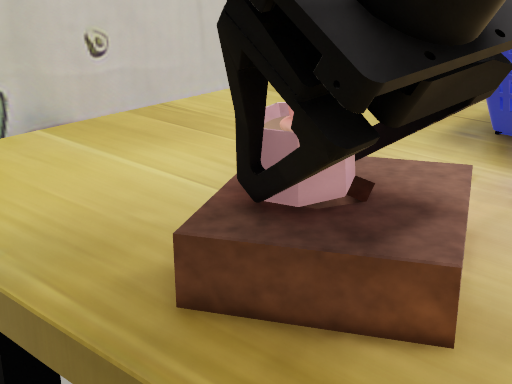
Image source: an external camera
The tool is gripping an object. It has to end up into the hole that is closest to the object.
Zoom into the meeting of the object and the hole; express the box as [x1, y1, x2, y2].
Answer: [160, 40, 450, 330]
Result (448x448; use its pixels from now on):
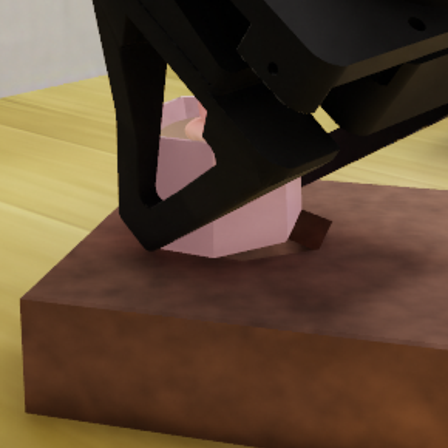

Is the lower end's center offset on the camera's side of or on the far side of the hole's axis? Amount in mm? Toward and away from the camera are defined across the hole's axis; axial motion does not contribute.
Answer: Camera's side, 4.0 mm

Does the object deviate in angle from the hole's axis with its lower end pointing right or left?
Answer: Right

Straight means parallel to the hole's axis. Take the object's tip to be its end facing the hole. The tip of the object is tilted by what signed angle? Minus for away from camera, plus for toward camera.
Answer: -4°

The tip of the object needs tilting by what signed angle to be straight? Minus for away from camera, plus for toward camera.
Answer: +4°
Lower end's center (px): [215, 222]
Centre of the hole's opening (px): [240, 226]
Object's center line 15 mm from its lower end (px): [213, 172]
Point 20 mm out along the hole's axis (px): [241, 158]
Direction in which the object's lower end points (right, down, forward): [0.06, 0.92, 0.39]
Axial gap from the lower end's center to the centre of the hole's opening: 2.5 mm
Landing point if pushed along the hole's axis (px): [215, 230]
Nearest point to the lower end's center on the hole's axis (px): [240, 218]
